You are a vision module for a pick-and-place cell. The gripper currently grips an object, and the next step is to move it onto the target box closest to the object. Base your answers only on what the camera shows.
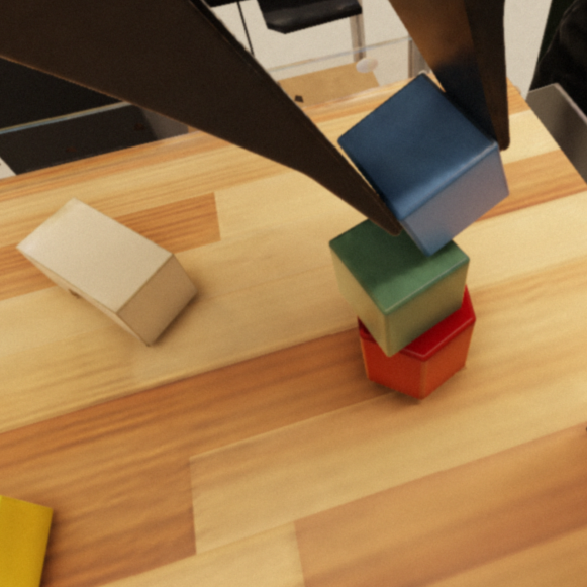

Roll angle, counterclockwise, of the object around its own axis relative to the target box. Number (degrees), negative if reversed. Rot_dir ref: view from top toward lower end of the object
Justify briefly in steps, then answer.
Across its lower end, its midline runs from x=397, y=220 to x=477, y=158
Matched to the target box, that would run from x=399, y=222 to x=474, y=156
So it's rolled about 4° clockwise
Final answer: -4
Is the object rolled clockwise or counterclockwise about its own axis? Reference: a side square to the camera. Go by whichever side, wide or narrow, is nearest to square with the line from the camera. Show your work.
Across its lower end, its midline runs from x=397, y=220 to x=477, y=158
Square to the camera, that would run from x=392, y=212 to x=482, y=165
So it's rolled about 12° counterclockwise
Final answer: counterclockwise
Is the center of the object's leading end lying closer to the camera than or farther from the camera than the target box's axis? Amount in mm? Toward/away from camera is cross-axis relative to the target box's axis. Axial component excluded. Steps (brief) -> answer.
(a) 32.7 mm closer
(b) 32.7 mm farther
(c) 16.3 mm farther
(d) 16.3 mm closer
Lower end at x=437, y=189, target box at x=397, y=249
Gap along the axis ≈ 6.7 mm
Pushed straight on, it lands at x=436, y=203
Its miss has a component of 46.1 px farther from the camera
Scale that way ≈ 2.83 px/mm
Offset = 46.1 / 2.83 = 16.3 mm
Final answer: c
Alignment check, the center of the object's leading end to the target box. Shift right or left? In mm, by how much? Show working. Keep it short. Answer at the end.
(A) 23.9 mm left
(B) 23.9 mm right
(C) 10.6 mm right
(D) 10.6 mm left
Lower end at x=437, y=189, target box at x=397, y=249
Gap along the axis ≈ 6.7 mm
Pushed straight on, it lands at x=436, y=203
Its miss has a component of 37.2 px right
Scale that way ≈ 3.5 px/mm
Offset = 37.2 / 3.5 = 10.6 mm
Final answer: D
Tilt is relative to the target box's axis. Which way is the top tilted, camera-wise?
Toward the camera.
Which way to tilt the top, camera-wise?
Away from the camera.
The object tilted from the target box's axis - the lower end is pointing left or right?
right
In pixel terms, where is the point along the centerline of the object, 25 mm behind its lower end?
x=414, y=146
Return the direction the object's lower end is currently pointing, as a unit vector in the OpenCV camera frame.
[0.34, 0.39, 0.85]
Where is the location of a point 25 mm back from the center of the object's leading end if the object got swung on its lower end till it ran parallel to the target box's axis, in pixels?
x=441, y=125
